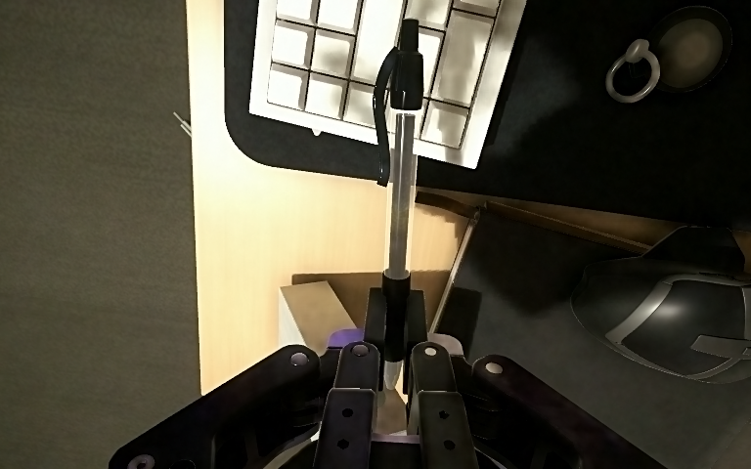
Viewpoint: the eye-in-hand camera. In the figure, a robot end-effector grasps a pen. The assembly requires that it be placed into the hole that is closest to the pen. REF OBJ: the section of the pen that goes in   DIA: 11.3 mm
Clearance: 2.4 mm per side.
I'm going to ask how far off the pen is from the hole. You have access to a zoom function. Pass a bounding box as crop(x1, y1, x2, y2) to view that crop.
crop(300, 290, 450, 440)
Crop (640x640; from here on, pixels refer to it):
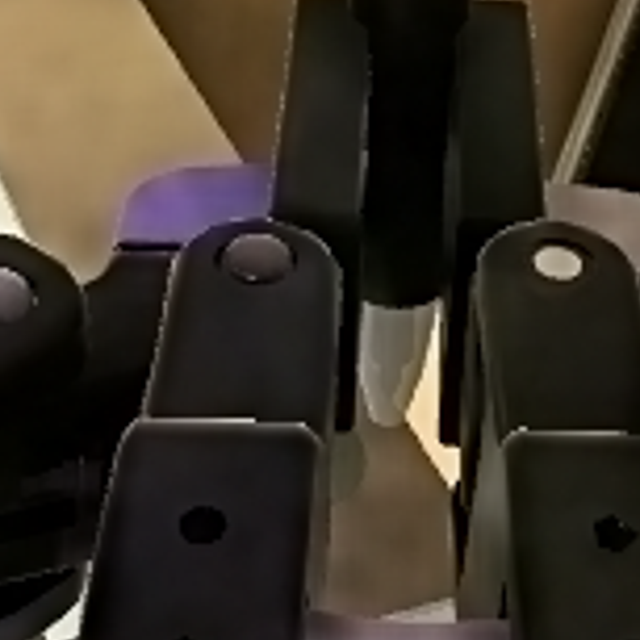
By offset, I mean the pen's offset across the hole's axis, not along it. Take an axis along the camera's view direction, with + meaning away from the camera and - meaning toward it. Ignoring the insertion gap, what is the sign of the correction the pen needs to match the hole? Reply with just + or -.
+
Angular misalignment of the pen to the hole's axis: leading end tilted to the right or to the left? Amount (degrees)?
4° right
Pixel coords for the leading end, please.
(388, 414)
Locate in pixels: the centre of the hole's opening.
(288, 454)
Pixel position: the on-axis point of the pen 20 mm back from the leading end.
(396, 249)
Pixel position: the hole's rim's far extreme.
(296, 400)
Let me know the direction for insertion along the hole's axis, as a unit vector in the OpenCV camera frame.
[-0.09, 0.91, 0.40]
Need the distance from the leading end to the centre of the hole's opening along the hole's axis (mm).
9
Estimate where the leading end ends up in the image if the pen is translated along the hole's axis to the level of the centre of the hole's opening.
(379, 480)
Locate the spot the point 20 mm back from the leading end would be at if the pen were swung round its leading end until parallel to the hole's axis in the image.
(410, 252)
